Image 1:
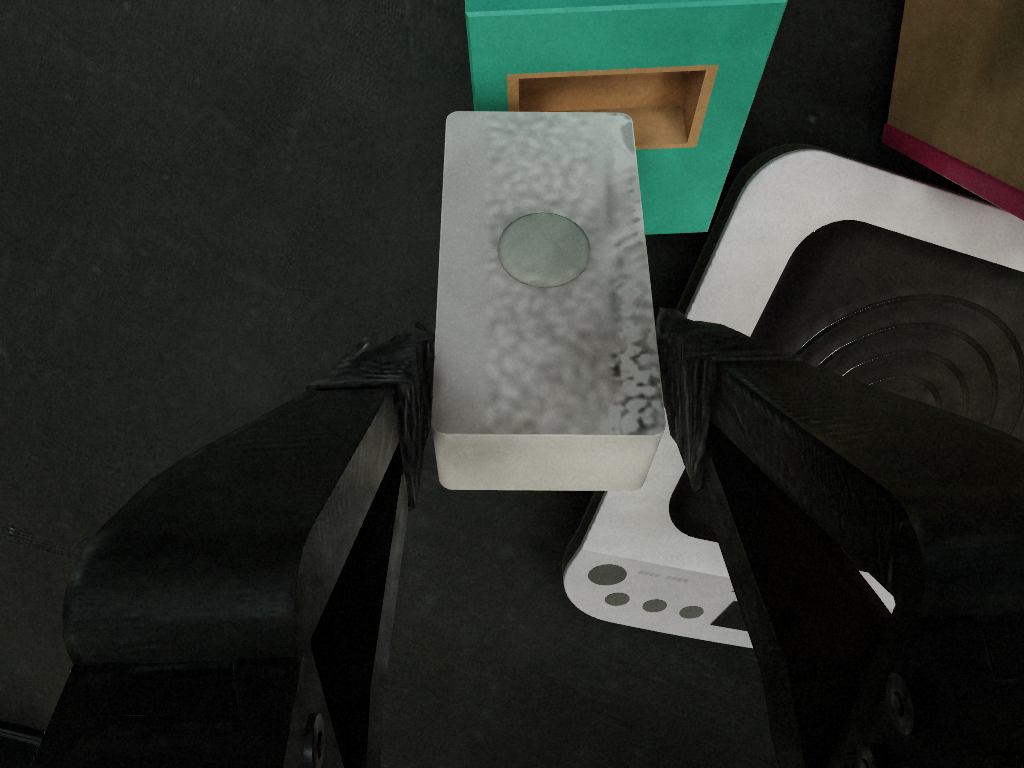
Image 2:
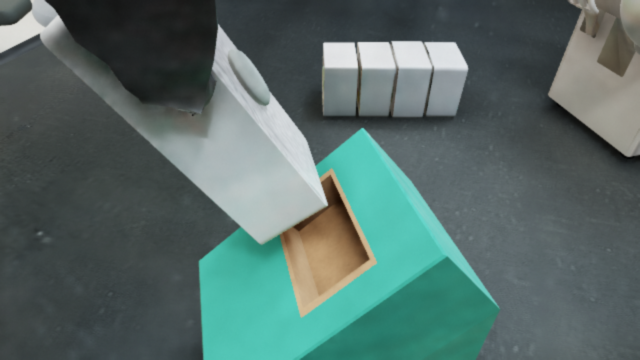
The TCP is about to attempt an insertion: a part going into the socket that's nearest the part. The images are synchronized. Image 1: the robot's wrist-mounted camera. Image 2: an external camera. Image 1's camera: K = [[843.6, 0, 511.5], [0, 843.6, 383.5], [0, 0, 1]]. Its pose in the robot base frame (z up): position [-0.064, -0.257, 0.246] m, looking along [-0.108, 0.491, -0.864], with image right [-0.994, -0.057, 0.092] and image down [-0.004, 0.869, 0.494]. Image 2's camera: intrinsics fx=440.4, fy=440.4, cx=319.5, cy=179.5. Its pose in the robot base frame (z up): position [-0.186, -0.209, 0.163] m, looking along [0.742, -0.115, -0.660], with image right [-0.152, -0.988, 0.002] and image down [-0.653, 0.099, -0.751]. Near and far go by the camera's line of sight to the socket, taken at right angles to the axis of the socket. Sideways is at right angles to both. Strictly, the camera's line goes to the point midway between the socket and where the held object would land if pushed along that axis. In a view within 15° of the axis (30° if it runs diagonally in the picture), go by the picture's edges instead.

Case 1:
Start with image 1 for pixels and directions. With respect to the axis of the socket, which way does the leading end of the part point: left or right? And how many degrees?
1° right
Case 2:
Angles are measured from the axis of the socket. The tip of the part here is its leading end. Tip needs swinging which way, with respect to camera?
Toward the camera.
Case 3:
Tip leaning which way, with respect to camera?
Away from the camera.
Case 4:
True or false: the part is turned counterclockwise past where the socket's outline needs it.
False
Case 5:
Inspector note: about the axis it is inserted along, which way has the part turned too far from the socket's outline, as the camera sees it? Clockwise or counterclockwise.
clockwise
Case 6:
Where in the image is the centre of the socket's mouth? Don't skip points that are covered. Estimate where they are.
[607, 112]
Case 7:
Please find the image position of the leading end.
[537, 151]
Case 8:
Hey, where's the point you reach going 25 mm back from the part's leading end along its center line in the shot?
[539, 247]
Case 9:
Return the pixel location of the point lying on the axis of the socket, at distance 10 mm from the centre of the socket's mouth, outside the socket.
[611, 152]
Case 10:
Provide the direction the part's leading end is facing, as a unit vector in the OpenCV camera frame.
[0.00, -0.86, 0.50]
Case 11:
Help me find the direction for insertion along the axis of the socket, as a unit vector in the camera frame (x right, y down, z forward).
[-0.04, -0.92, 0.39]
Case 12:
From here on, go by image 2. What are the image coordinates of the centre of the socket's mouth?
[318, 235]
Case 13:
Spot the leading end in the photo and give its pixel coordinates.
[287, 189]
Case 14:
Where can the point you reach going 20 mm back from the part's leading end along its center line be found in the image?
[247, 144]
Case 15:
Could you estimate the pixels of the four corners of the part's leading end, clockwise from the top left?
[254, 173], [306, 140], [329, 208], [263, 247]
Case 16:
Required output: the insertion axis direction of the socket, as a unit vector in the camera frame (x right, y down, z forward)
[0.60, 0.54, 0.59]
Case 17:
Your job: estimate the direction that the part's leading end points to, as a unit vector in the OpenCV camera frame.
[0.50, 0.63, 0.59]
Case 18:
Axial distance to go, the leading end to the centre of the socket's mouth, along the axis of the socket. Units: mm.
8.6 mm
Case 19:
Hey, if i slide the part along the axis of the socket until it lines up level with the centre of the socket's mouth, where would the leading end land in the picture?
[304, 203]
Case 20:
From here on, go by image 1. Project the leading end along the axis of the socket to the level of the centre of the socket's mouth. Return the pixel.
[535, 118]
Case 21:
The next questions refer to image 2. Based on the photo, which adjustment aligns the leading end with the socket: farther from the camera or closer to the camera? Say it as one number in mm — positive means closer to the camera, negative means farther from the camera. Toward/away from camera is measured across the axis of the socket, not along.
14.3
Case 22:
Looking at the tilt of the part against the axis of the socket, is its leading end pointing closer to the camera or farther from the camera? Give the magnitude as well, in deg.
1° farther
